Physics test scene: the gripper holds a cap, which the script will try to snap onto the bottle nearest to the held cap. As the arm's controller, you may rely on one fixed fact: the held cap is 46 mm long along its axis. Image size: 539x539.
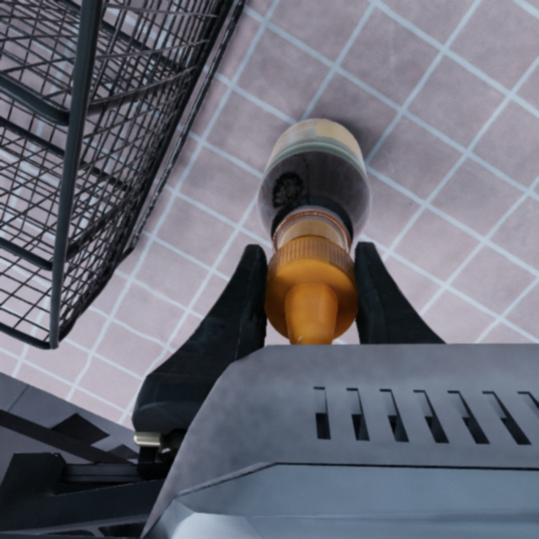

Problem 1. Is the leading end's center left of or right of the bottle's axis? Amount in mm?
right, 0.5 mm
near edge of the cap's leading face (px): (313, 236)
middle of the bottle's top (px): (310, 266)
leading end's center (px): (310, 279)
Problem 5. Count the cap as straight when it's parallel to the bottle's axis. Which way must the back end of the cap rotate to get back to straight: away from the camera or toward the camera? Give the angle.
Away from the camera, 4°
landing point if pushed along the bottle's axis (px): (311, 262)
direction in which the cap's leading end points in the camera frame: [0.08, -0.37, 0.92]
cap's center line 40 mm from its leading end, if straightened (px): (307, 345)
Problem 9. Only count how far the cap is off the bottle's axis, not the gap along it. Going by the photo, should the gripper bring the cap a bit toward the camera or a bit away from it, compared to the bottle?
A bit away from the camera, 1.5 mm.
